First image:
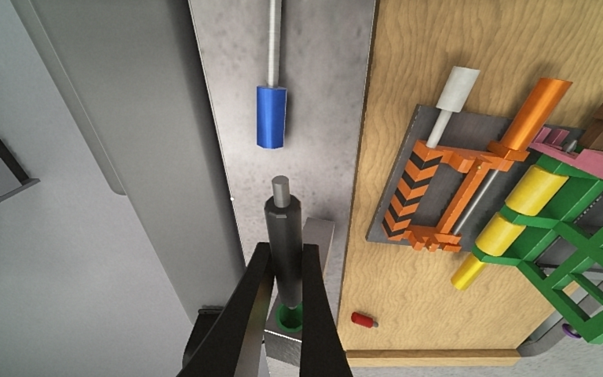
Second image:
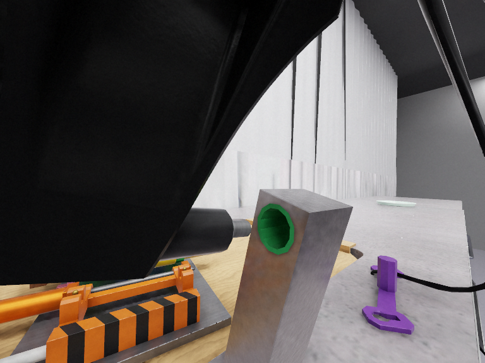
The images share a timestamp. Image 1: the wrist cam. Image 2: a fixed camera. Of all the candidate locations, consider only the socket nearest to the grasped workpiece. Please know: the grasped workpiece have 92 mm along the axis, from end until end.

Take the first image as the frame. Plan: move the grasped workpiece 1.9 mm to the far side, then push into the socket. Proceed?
Not yet. Tilt the grasped workpiece's back end 3° right and 6° to the far side, pivoting on its leading end. Then make that move, and guide it straight in.
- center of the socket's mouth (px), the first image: (292, 314)
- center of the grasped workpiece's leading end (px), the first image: (292, 304)
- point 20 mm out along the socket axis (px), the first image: (292, 296)
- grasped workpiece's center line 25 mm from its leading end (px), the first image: (290, 282)
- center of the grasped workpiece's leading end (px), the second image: (246, 228)
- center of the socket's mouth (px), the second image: (273, 228)
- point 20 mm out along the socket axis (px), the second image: (235, 235)
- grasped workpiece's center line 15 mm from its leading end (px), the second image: (212, 230)
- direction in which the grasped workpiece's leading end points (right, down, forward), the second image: [0.76, 0.13, 0.64]
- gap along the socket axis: 14.8 mm
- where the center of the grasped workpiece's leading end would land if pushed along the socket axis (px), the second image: (273, 223)
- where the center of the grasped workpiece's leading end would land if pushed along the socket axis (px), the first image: (292, 317)
